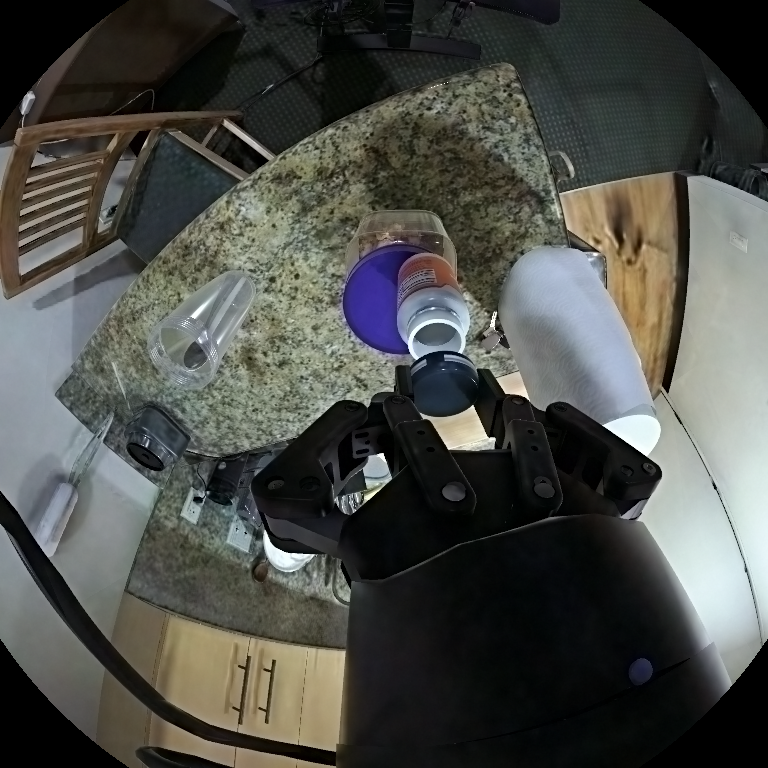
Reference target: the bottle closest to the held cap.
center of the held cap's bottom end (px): (441,376)
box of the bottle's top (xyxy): [407, 318, 465, 366]
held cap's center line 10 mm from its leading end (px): (443,390)
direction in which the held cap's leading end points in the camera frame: [0.02, -0.73, 0.68]
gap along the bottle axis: 31.3 mm
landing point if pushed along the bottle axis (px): (437,343)
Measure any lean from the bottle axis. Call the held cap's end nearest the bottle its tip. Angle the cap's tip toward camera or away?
away
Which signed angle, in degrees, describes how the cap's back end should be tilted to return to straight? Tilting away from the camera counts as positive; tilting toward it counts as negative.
-4.6°
